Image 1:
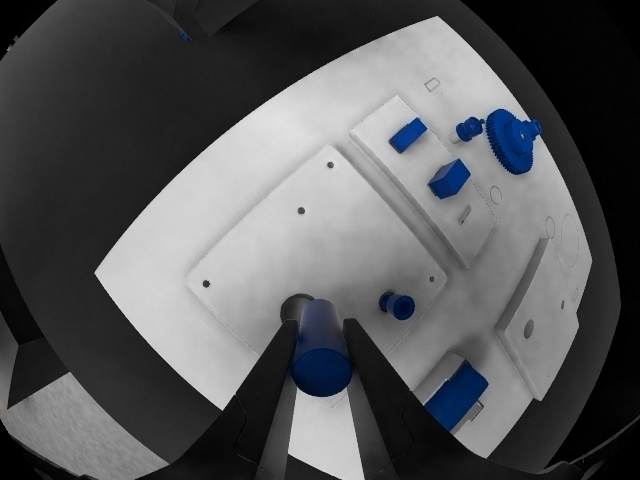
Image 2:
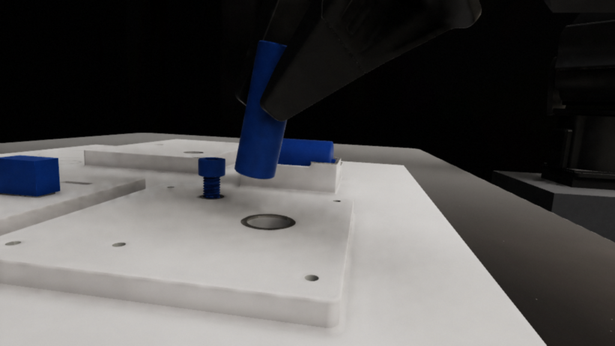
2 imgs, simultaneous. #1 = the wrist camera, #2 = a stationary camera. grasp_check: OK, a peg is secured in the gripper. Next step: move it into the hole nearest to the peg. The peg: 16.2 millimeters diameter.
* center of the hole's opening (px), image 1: (300, 314)
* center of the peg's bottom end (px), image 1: (319, 315)
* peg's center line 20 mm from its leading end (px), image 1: (320, 333)
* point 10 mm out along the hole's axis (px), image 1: (302, 318)
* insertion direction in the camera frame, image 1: [-0.18, 0.06, 0.98]
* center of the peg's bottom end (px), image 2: (254, 172)
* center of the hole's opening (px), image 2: (268, 221)
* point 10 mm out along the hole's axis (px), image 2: (269, 196)
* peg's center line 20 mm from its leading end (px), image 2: (264, 123)
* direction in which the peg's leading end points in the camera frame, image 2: [-0.23, 0.95, 0.23]
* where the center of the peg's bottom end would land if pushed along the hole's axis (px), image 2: (253, 218)
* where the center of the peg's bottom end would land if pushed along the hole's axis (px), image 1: (313, 307)
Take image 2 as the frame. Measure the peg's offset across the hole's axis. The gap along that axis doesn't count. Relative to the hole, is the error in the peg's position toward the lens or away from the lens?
Away from the lens
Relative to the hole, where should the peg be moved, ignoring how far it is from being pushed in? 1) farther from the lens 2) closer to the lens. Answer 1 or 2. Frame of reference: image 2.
2
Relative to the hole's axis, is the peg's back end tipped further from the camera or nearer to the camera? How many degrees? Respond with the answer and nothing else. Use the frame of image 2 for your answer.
6° nearer
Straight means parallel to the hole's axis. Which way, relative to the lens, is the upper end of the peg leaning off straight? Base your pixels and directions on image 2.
Toward the lens
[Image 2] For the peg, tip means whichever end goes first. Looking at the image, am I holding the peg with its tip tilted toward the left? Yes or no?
Yes
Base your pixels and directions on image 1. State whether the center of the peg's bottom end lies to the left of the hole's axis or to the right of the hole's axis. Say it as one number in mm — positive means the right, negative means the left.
6.6
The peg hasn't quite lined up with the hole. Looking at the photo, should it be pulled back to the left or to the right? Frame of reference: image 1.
It should be pulled back to the left.
